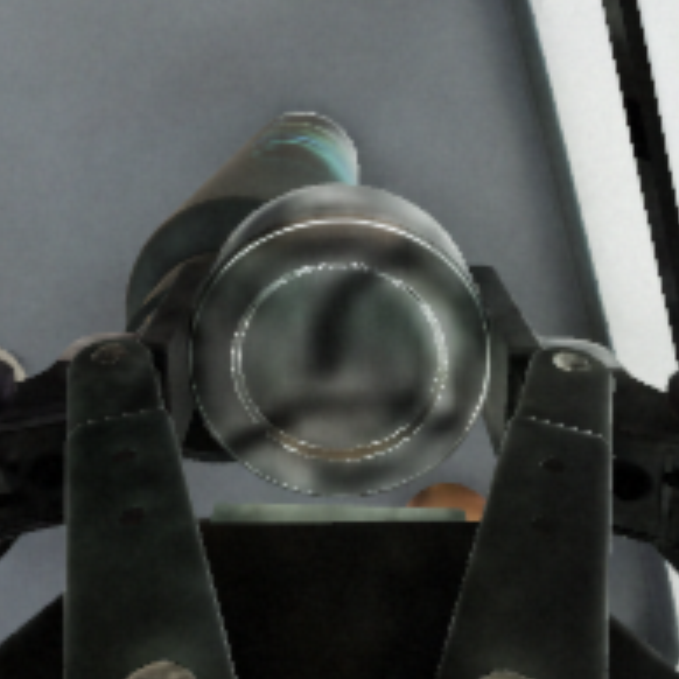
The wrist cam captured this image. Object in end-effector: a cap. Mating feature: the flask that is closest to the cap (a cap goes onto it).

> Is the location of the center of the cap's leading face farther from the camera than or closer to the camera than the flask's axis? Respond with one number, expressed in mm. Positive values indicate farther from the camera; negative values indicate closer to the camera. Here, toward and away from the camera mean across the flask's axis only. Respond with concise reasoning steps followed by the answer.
Leading end at (339, 310), flask at (212, 374)
Gap along the axis ≈ 17.0 mm
Pushed straight on, it lands at (341, 280)
Its miss has a component of 125.0 px closer to the camera
Scale that way ≈ 3.88 px/mm
Offset = 125.0 / 3.88 = 32.2 mm
Final answer: -32.2
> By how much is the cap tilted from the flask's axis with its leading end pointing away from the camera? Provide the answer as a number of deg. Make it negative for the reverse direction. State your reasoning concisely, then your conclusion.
Leading end at (339, 310)
20 mm back along its center line: (338, 359)
If it were straight, that would be at (336, 355)
The difference has a component of 3.0 px farther from the camera
At about 5.11 px/mm, that's 3.0 / 5.11 = 0.6 mm
Its tail end leans asin(0.6 / 20) = 2° that way, so its leading end points closer to the camera
Final answer: -2
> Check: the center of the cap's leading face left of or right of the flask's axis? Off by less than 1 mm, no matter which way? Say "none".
Right
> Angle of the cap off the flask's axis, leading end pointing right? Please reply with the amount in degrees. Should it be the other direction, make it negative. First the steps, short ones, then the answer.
Leading end at (339, 310)
20 mm back along its center line: (338, 359)
If it were straight, that would be at (336, 355)
The difference has a component of 3.7 px right
At about 5.44 px/mm, that's 3.7 / 5.44 = 0.7 mm
Its tail end leans asin(0.7 / 20) = 2° that way, so its leading end points left
Final answer: -2
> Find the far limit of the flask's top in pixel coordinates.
(189, 461)
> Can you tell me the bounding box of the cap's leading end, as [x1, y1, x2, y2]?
[208, 183, 471, 429]
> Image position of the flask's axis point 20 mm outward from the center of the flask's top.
(192, 421)
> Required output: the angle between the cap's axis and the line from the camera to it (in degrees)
26°
